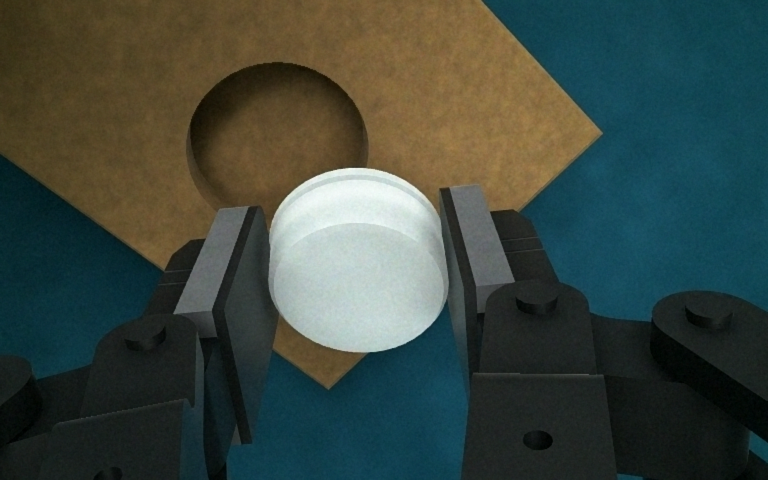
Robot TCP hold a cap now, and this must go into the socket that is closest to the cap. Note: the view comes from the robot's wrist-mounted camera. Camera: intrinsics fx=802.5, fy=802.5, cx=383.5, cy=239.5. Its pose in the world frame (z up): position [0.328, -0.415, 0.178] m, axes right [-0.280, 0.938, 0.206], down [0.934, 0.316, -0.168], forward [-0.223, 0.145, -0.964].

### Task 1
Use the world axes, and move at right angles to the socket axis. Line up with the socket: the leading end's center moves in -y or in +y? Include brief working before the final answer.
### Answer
Move right ≈ -11.9 mm, along [-0.44, 0.89, 0.16]
Move away from the camera ≈ -10.5 mm, along [0.70, 0.45, -0.55]
y: -11.9 × 0.89 + -10.5 × 0.45 = -15.3 mm
Answer: -y
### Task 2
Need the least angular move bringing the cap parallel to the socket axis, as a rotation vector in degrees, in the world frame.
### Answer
[-1, -11, 2]
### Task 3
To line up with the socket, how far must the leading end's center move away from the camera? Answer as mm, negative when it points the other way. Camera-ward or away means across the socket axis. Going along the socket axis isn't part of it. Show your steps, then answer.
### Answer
Leading end at [356, 239], socket at [278, 152]
Gap along the axis ≈ 22.9 mm
Pushed straight in, it lands at [344, 192]
Its miss has a component of 49.1 px away from the camera
Scale that way ≈ 4.66 px/mm
Offset = 49.1 / 4.66 = 10.5 mm
Answer: -10.5
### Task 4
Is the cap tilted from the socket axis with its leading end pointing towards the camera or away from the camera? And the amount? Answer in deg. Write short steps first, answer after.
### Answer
Leading end at [356, 239]
10 mm back along its center line: [356, 273]
If it were straight, that would be at [362, 265]
The difference has a component of 7.9 px away from the camera
At about 5.23 px/mm, that's 7.9 / 5.23 = 1.5 mm
Its back end leans asin(1.5 / 10) = 9° that way, so its leading end points towards the camera
Answer: 9° towards
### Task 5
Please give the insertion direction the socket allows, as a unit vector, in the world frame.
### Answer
[-0.56, -0.13, -0.82]
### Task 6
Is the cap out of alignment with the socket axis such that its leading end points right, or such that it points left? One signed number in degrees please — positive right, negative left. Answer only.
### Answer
7
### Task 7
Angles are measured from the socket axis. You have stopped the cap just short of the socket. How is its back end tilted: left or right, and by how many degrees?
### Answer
Left, 7°
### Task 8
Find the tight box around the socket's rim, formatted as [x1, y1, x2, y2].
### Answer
[186, 62, 368, 234]
